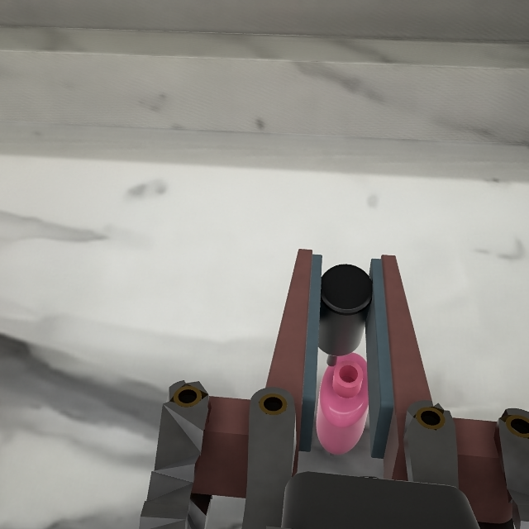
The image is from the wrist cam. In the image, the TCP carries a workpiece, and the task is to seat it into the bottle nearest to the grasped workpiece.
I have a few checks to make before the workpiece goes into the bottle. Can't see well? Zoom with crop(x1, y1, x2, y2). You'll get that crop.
crop(290, 320, 390, 420)
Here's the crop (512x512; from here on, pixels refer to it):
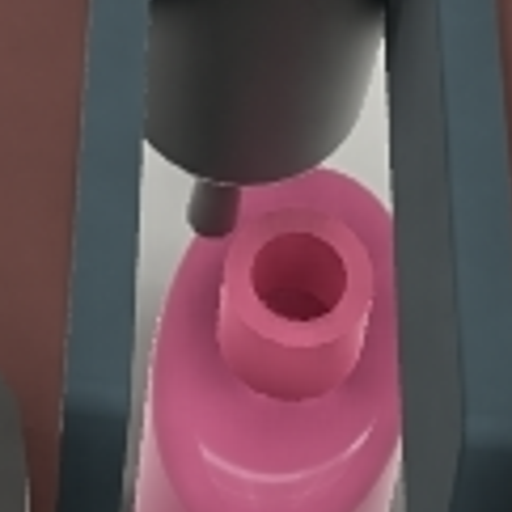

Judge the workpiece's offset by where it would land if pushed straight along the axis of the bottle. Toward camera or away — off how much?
3.5 mm away from the camera.

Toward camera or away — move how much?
3.5 mm toward the camera.

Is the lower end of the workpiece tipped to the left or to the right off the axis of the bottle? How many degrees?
Left, 2°

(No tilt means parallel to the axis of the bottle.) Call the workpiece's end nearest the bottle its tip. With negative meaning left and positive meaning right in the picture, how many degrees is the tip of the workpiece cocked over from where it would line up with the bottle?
-2°

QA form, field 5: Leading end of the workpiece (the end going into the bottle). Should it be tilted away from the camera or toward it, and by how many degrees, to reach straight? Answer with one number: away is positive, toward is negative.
-7°
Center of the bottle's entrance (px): [298, 276]
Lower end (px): [212, 213]
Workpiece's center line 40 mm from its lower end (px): [248, 32]
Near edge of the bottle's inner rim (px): [293, 321]
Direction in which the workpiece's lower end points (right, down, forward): [0.04, 0.43, 0.90]
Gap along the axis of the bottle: 1.0 mm
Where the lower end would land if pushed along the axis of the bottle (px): [212, 219]
